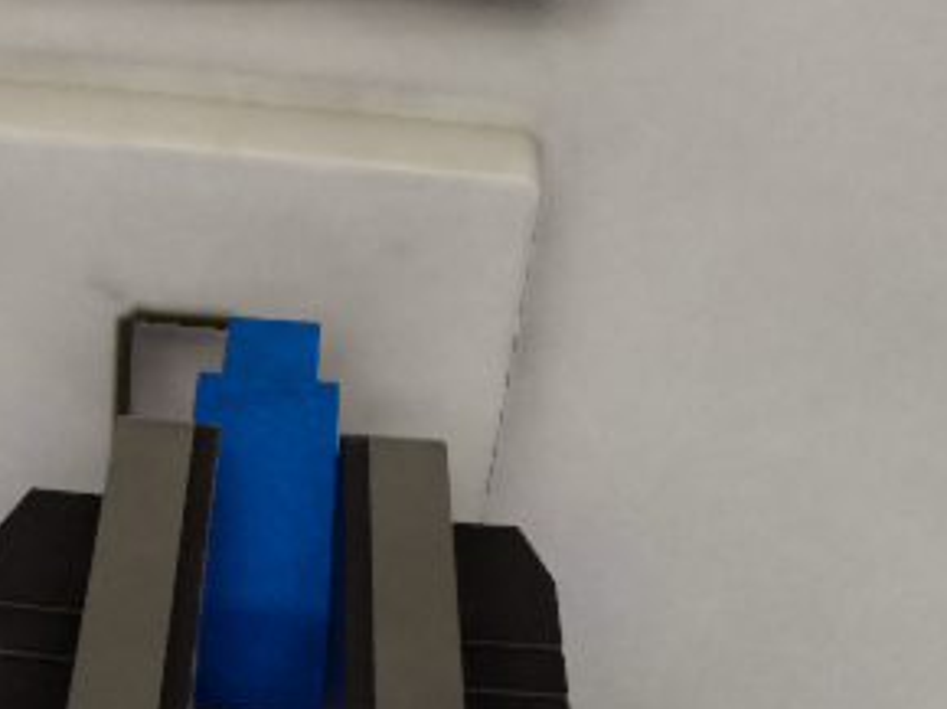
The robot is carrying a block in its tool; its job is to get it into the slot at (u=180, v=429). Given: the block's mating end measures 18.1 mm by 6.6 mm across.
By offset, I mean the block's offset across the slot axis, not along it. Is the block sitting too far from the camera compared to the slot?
No
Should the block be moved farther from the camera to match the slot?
Yes
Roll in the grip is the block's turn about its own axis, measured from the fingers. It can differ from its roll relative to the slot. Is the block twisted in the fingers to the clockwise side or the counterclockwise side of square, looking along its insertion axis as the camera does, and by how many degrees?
the counterclockwise side, 3 degrees
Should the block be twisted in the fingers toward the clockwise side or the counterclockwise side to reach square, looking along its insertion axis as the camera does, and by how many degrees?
the clockwise side, 3 degrees
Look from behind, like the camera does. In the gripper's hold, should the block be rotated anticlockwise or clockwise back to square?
It should be rotated clockwise by 3 degrees.
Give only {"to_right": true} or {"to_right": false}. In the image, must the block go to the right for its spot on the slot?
{"to_right": false}
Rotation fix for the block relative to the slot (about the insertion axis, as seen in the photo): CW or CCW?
CW
